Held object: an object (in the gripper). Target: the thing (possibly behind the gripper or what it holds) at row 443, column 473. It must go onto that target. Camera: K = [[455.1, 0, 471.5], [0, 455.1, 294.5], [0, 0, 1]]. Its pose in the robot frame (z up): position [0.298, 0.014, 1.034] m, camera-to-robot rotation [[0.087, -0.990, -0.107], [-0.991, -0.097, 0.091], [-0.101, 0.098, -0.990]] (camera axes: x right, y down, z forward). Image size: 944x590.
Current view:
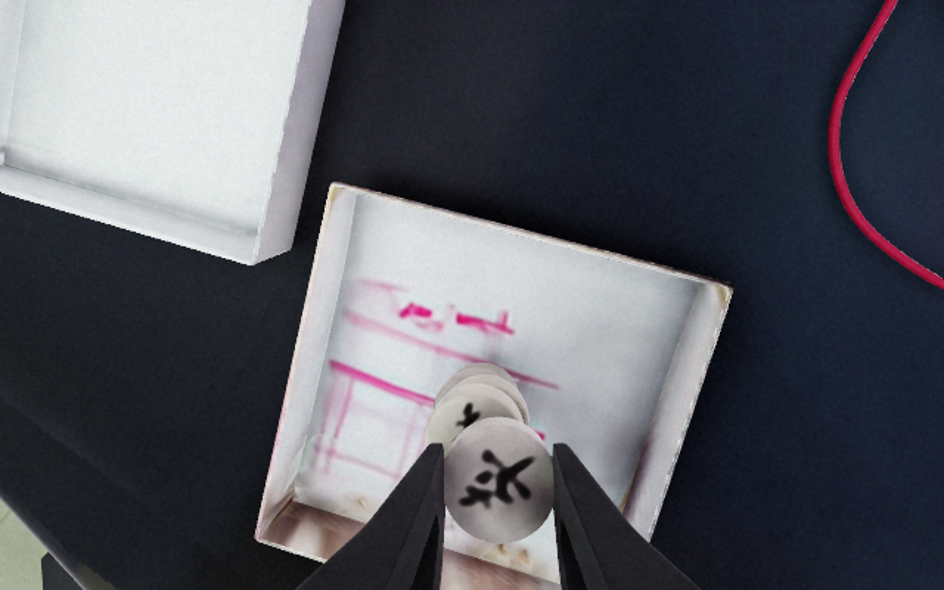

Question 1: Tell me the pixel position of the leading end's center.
(498, 470)
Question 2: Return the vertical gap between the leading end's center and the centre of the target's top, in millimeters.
5.7 mm
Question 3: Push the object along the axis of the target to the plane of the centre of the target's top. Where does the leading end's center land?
(499, 459)
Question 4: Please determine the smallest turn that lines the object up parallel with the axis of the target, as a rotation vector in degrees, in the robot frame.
[-1, -10, 0]
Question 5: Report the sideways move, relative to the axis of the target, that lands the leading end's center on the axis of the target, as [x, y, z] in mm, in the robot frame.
[3.5, 7.2, 0.0]
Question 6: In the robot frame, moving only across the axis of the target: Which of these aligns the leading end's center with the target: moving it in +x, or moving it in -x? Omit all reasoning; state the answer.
+x
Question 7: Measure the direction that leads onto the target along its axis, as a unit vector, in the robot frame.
[0.00, 0.00, -1.00]
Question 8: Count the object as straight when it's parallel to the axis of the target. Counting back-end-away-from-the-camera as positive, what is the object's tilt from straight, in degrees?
-10 degrees
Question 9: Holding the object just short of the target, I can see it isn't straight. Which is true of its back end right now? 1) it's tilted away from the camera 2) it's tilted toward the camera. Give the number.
2
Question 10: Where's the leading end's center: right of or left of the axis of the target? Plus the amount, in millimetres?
Right, 7.4 mm
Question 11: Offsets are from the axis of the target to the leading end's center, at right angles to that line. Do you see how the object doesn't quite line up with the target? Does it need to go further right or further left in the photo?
It needs to go further left.
